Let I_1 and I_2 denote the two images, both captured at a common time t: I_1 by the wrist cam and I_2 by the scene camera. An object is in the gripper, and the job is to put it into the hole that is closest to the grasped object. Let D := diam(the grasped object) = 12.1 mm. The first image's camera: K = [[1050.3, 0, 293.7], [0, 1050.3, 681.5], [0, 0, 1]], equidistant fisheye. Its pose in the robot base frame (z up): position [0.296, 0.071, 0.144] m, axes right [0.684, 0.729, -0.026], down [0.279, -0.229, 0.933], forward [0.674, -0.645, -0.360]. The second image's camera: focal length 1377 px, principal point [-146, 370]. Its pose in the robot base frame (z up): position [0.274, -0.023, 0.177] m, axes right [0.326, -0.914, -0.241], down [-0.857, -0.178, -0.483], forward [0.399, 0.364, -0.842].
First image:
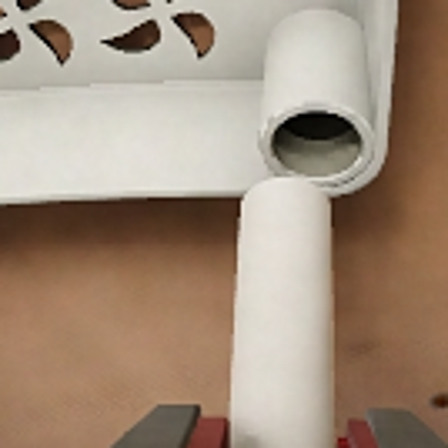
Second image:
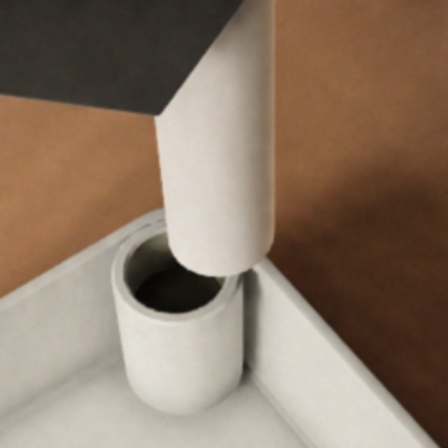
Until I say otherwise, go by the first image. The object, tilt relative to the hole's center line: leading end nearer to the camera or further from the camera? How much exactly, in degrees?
0°
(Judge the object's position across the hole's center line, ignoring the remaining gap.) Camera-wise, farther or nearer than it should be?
Farther
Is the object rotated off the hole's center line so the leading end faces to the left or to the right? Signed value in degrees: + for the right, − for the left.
-1
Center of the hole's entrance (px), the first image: [316, 146]
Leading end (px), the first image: [285, 208]
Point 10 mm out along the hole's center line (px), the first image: [316, 193]
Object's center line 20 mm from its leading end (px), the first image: [283, 315]
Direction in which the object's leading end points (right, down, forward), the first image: [0.01, -0.93, 0.36]
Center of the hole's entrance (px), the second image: [176, 269]
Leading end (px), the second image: [220, 235]
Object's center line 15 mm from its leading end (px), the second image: [216, 156]
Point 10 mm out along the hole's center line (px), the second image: [172, 224]
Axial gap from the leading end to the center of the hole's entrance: 8.8 mm
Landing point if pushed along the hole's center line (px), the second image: [221, 275]
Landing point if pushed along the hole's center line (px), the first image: [287, 167]
